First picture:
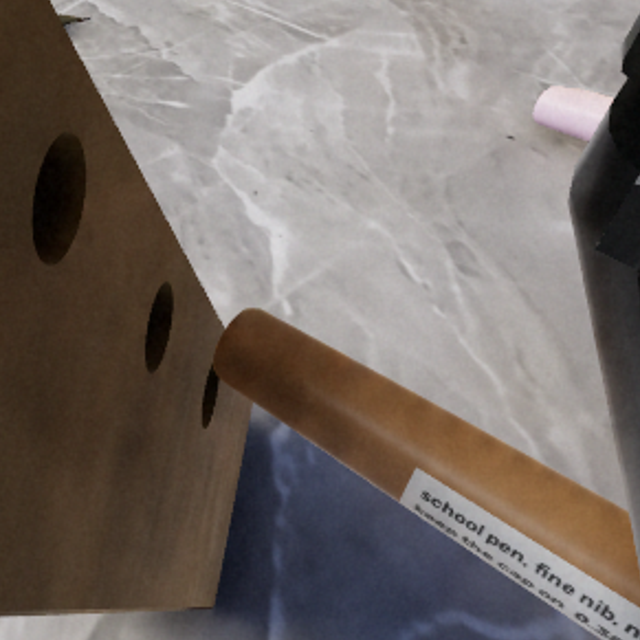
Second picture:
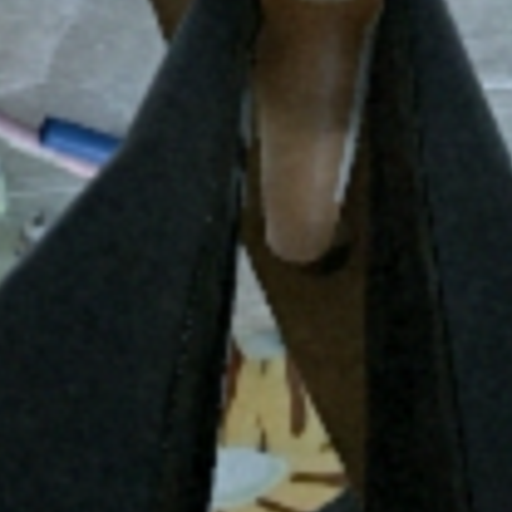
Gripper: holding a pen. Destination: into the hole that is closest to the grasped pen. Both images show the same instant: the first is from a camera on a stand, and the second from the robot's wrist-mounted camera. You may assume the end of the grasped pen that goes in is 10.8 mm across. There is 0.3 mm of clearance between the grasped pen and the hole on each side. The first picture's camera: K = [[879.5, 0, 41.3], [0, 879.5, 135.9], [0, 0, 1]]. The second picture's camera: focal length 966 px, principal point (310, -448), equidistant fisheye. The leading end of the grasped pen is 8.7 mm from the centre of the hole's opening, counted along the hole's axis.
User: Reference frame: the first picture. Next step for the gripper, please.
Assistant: Swing the pen's rear end 20 degrees toward the top of the picture and 7 degrees away from the viewer, pivoting on its leading end. Move the pen 0.6 mm toward the bottom of the picture and 0.6 mm away from the viewer. Then push it straight in.
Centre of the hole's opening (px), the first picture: (159, 327)
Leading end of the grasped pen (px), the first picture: (228, 336)
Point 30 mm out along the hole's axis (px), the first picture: (418, 382)
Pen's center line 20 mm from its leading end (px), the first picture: (386, 433)
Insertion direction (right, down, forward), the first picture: [-0.91, -0.12, 0.40]
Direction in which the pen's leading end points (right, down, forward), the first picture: [-0.74, -0.40, 0.54]
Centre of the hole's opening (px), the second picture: (317, 245)
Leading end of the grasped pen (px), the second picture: (299, 238)
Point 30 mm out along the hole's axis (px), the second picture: (250, 196)
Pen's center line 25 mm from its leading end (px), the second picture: (304, 175)
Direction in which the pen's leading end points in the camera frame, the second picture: [-0.04, 0.87, 0.48]
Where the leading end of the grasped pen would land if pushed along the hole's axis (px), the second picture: (316, 250)
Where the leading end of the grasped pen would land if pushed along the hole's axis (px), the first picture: (159, 321)
